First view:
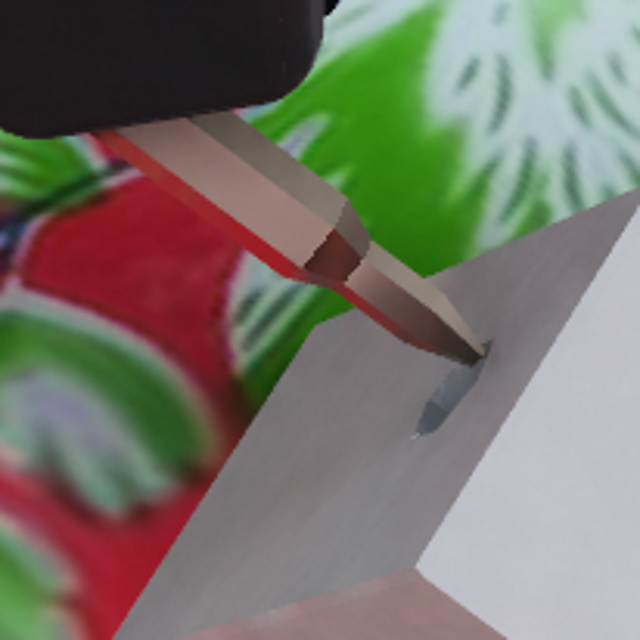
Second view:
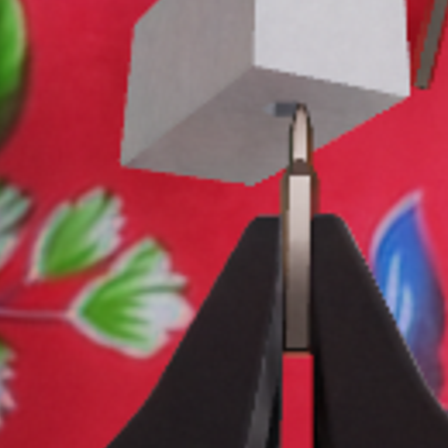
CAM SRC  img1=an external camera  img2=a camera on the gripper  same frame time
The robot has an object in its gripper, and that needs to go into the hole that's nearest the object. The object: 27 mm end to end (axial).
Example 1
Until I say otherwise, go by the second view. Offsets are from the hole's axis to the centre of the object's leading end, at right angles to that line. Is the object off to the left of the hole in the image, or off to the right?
It's off to the right.

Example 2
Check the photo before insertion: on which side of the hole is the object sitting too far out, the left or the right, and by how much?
The right, 2 mm

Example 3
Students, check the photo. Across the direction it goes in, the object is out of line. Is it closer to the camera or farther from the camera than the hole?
Closer

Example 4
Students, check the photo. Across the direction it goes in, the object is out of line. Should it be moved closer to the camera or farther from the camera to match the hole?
Farther

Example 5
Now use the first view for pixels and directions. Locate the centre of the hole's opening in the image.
(453, 388)

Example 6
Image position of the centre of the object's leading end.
(477, 358)

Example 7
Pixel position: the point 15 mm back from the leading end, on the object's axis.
(206, 156)

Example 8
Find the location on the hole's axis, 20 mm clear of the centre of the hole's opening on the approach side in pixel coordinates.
(98, 122)

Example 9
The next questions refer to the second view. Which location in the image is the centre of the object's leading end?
(301, 104)

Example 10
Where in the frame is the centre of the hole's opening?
(285, 109)

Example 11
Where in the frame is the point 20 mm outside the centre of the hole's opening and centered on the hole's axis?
(283, 281)

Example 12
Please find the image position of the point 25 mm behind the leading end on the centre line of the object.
(297, 333)

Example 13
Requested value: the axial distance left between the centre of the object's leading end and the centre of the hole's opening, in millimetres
1 mm

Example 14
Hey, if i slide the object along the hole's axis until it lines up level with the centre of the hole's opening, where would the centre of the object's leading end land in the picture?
(301, 97)

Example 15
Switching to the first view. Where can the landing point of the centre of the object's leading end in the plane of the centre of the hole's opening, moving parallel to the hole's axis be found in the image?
(494, 370)
